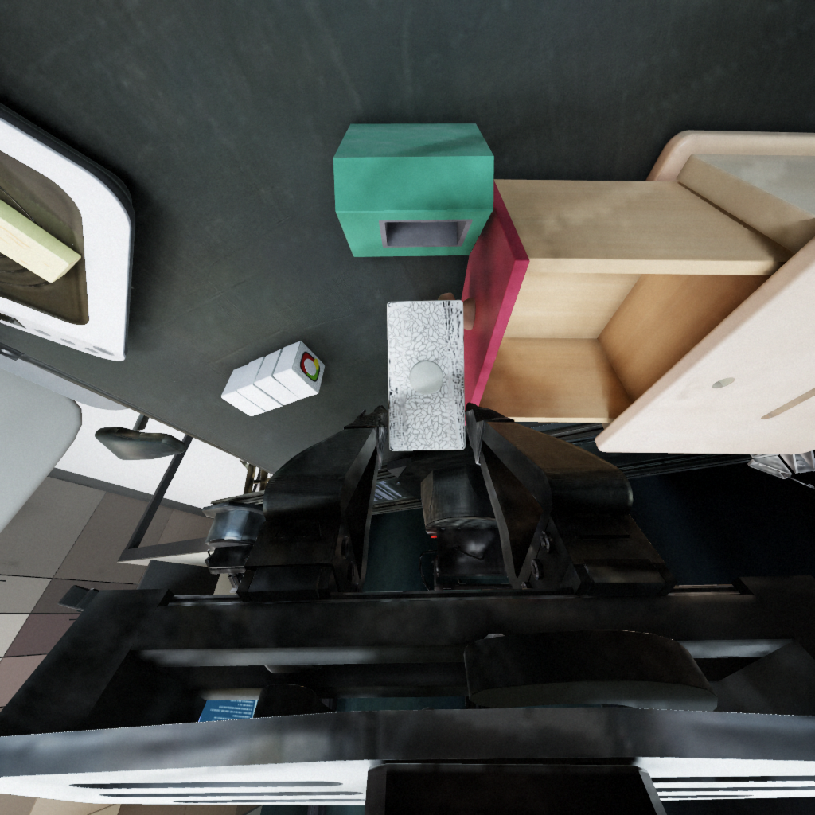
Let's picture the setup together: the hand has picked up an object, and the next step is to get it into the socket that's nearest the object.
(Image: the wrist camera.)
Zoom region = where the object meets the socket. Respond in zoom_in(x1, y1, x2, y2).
zoom_in(260, 140, 650, 530)
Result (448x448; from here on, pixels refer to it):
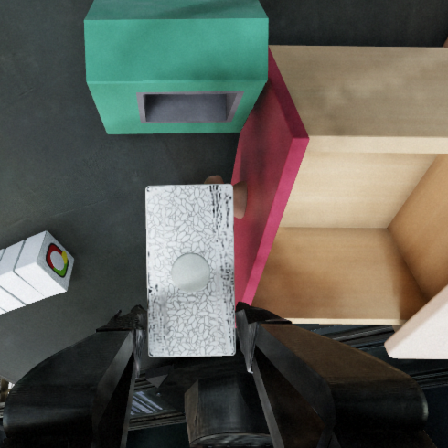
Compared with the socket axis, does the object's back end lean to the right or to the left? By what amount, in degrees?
0°
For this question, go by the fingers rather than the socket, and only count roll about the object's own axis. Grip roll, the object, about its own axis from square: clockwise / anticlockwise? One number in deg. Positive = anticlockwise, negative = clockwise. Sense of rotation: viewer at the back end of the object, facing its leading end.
0
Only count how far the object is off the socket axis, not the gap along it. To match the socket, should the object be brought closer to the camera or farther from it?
Closer
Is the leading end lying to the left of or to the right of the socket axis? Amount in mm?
Left, 0.5 mm
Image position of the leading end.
[188, 190]
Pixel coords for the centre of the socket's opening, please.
[188, 108]
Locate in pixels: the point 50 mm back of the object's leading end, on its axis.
[190, 307]
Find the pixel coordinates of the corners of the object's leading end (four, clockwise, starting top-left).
[145, 185], [233, 182], [224, 195], [149, 197]
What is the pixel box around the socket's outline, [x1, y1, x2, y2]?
[142, 93, 237, 121]
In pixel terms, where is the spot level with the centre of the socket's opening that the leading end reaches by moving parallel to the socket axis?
[186, 111]
